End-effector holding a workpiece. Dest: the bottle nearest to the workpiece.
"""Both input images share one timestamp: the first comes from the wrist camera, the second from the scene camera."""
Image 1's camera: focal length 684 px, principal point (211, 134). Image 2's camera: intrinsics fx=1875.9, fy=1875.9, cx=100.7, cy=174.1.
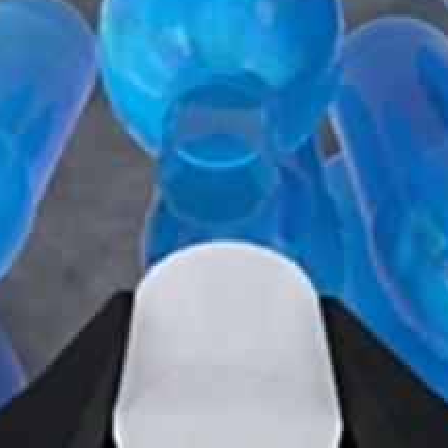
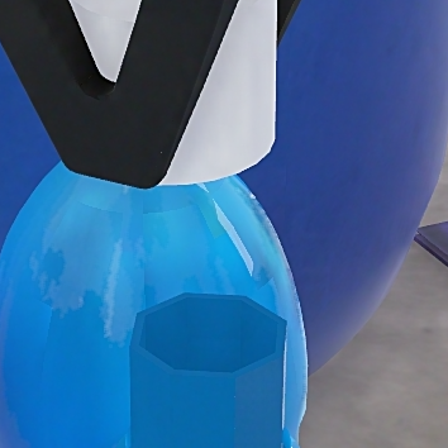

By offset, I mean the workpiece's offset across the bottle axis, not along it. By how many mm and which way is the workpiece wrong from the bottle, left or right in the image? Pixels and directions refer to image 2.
6.0 mm left

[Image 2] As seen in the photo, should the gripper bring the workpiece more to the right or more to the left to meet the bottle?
It should bring it more to the right.
